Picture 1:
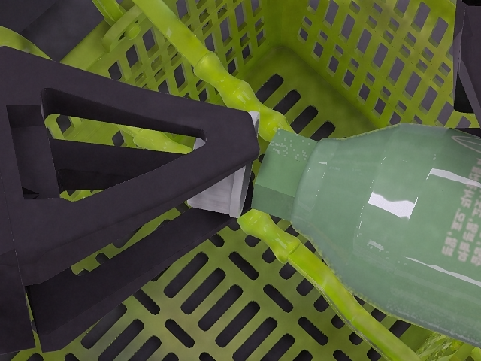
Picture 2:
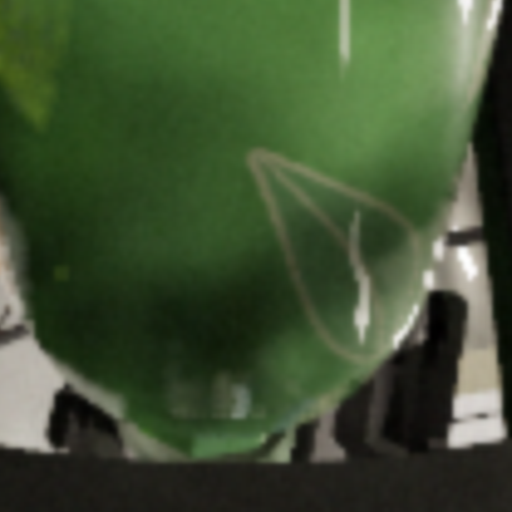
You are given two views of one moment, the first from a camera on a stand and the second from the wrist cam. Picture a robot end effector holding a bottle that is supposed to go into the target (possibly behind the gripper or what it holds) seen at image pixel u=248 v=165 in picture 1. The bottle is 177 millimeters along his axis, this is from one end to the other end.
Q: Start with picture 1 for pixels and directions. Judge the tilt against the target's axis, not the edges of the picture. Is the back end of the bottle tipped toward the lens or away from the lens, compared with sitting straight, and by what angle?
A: Toward the lens, 8°
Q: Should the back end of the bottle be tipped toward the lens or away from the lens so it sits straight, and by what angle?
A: Away from the lens, 8°
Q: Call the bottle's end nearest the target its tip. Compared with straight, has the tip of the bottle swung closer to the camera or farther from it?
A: farther
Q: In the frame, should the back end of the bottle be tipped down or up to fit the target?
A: up
